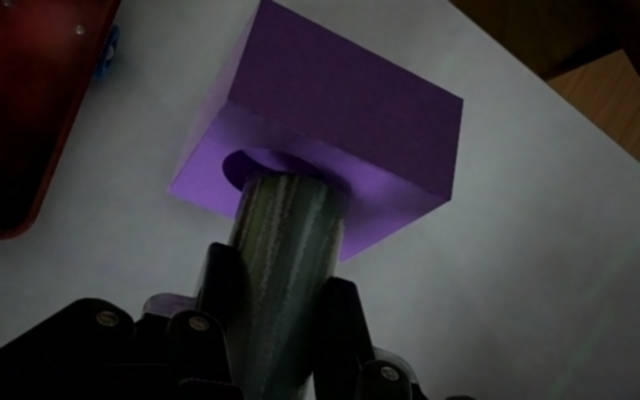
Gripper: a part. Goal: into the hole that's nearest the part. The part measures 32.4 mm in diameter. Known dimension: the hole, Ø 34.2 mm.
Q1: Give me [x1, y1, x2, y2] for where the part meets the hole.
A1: [120, 60, 460, 400]
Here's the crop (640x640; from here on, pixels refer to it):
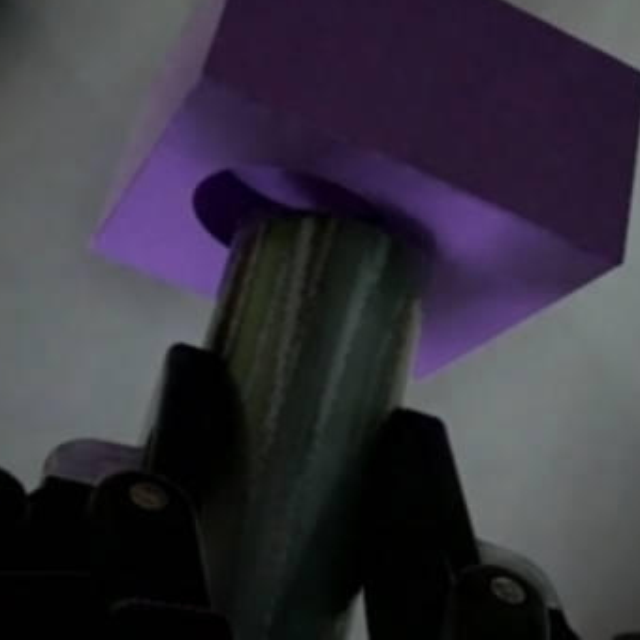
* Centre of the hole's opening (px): [295, 226]
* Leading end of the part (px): [335, 250]
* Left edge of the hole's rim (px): [192, 199]
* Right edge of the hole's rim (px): [396, 254]
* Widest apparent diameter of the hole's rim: 212 px
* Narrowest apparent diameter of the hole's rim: 102 px
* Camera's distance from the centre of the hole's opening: 19.5 cm
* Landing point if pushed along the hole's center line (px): [339, 236]
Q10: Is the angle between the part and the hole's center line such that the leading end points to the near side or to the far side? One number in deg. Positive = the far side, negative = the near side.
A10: -8
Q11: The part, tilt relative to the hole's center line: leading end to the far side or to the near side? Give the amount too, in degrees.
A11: Near side, 8 degrees
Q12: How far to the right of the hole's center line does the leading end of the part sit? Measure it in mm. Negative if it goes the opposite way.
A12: 7
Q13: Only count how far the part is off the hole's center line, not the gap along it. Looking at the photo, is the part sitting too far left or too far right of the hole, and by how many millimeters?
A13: Too far right, 7 mm
